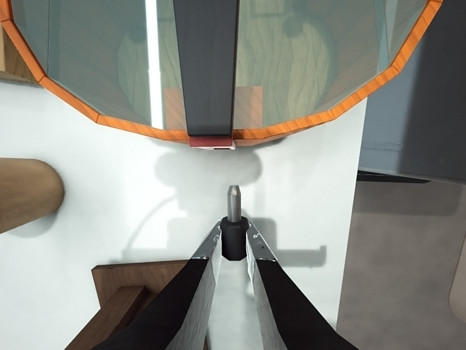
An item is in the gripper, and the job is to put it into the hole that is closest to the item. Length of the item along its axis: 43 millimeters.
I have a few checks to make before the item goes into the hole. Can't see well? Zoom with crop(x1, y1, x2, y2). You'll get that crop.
crop(160, 120, 290, 250)
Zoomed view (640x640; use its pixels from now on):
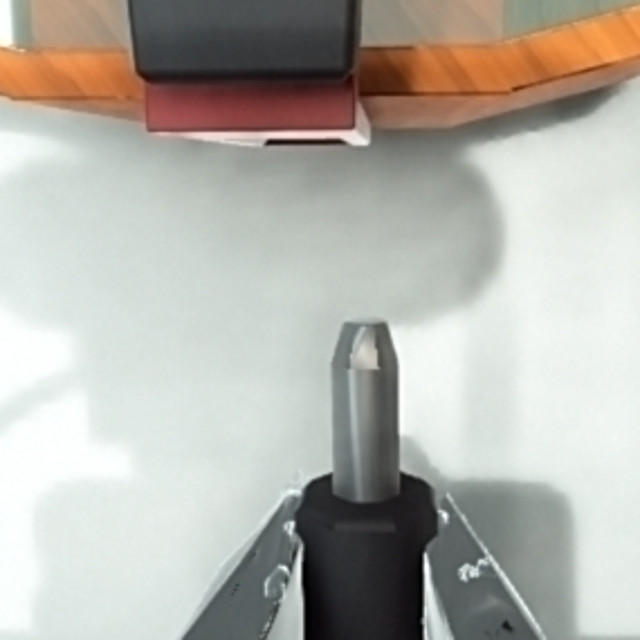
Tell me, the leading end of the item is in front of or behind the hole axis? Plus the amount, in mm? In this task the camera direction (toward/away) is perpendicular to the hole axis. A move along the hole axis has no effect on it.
Can't tell exactly from this view: somewhere between 14 mm in front and 7 mm behind. A closer look or another angle would help.
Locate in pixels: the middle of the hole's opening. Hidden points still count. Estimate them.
(294, 141)
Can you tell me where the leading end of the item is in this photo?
(364, 319)
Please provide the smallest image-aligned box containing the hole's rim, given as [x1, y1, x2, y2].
[225, 137, 345, 144]
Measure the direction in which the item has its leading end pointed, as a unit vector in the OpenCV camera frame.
[-0.01, -0.99, -0.12]
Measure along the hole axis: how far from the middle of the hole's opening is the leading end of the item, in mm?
21 mm
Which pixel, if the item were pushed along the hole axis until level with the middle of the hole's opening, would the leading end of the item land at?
(361, 140)
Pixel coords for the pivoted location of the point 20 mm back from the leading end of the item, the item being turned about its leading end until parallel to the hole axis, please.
(367, 478)
